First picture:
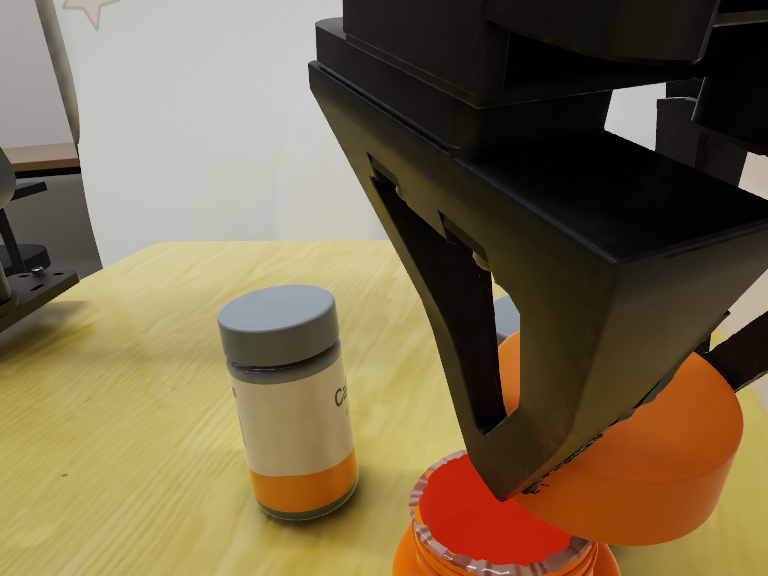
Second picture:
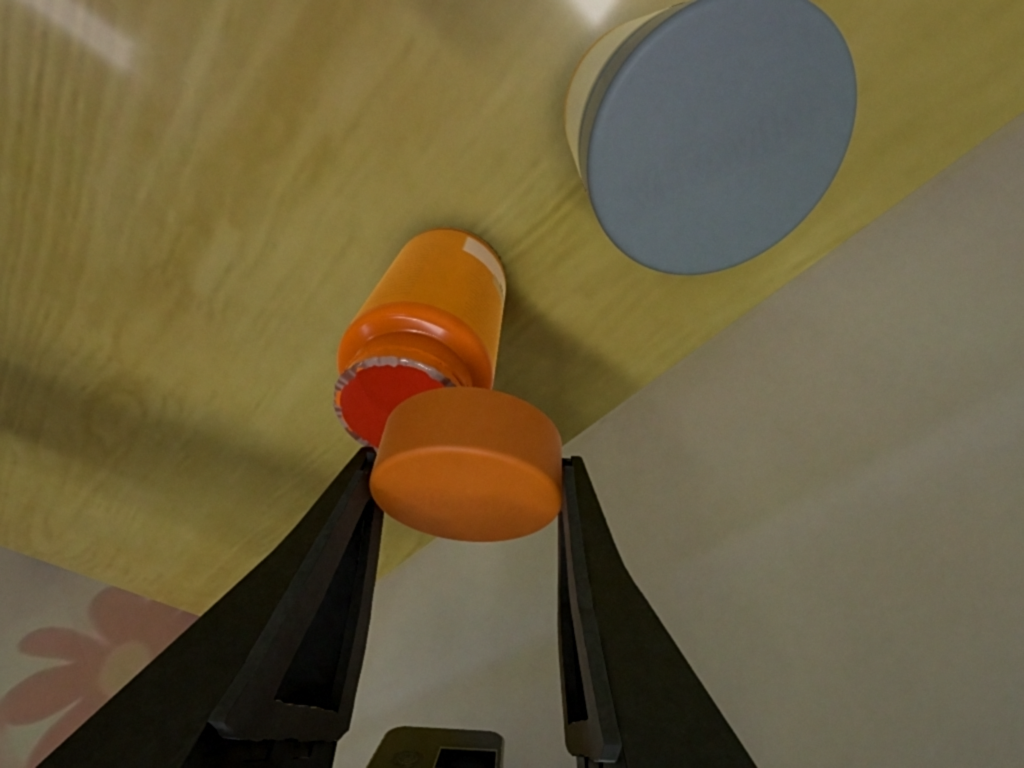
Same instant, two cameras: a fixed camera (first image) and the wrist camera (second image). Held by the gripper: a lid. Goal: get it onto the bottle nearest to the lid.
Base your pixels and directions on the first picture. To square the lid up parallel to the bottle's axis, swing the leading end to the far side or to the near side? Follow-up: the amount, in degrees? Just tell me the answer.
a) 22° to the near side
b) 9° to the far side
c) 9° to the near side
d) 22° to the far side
c

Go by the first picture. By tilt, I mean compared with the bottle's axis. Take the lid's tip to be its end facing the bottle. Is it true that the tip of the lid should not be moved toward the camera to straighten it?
No

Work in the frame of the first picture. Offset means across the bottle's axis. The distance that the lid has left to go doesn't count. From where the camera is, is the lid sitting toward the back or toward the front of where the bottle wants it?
back

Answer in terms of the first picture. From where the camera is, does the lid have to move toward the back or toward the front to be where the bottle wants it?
front

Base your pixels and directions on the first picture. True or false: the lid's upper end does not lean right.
false

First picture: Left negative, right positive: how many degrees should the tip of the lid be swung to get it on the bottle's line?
6°
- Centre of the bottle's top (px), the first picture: (500, 500)
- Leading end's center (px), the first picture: (594, 446)
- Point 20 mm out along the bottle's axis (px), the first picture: (498, 422)
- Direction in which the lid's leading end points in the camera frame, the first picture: [0.02, 0.86, 0.52]
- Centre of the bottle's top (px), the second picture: (400, 414)
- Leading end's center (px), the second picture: (473, 444)
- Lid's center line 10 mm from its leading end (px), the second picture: (469, 475)
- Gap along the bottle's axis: 7.6 mm
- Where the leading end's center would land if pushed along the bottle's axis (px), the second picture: (476, 426)
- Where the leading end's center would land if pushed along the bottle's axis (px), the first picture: (593, 474)
